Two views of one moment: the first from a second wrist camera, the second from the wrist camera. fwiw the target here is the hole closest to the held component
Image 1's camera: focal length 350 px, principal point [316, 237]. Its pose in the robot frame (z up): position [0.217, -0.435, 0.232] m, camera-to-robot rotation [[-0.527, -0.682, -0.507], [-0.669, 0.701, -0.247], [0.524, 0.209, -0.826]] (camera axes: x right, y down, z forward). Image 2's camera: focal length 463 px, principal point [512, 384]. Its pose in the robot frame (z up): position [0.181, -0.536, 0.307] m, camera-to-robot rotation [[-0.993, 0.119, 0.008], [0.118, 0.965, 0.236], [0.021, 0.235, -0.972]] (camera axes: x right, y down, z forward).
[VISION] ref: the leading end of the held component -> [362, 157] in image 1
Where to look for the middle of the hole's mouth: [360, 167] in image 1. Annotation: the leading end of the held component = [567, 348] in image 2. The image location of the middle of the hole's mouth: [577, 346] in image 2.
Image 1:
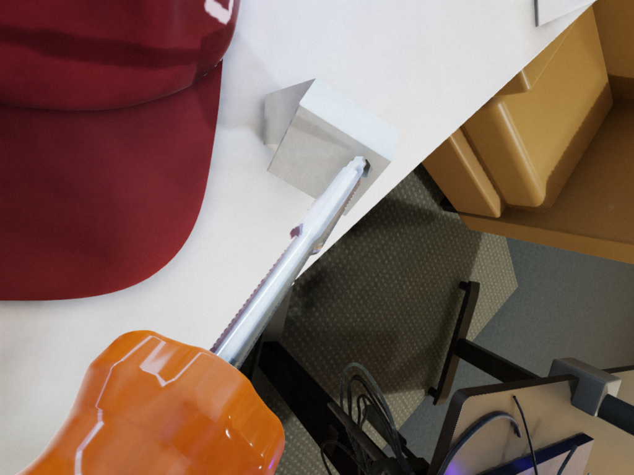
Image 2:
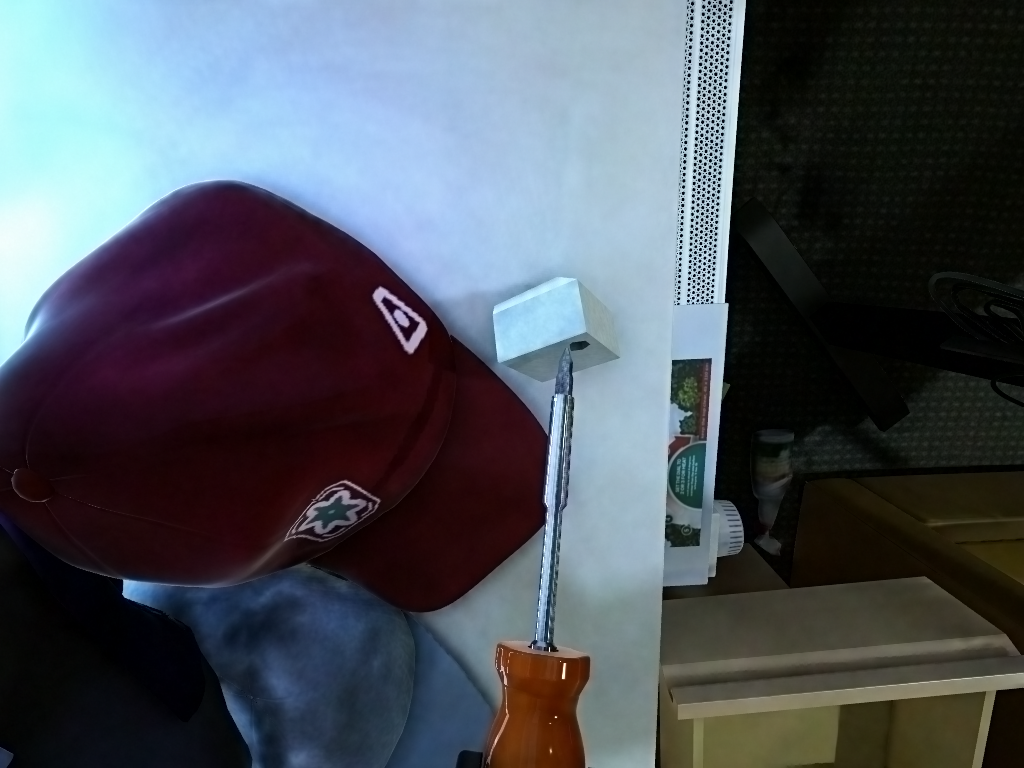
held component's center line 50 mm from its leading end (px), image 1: [320, 218]
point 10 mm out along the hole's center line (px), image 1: [355, 182]
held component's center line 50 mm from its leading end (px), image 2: [557, 470]
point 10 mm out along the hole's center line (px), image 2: [581, 368]
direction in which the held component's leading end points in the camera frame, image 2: [0.11, -0.92, 0.38]
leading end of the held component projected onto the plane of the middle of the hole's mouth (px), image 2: [566, 343]
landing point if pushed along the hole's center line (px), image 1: [363, 154]
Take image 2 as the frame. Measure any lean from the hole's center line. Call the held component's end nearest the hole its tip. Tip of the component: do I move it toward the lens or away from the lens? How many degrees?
Toward the lens, 5.2°
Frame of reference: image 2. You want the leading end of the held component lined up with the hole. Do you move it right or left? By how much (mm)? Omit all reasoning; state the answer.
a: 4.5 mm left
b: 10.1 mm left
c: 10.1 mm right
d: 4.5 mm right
d
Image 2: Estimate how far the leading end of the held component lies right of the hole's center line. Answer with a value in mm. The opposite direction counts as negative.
-4.5
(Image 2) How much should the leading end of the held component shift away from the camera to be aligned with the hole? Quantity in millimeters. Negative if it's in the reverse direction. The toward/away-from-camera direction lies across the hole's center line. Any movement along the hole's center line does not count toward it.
+5.1
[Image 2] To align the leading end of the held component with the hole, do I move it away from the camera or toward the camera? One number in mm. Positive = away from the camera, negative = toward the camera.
+5.1
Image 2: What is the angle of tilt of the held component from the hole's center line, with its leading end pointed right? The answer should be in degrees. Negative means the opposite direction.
+12.1
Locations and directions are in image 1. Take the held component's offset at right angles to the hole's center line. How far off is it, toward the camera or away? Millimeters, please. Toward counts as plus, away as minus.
+6.8 mm
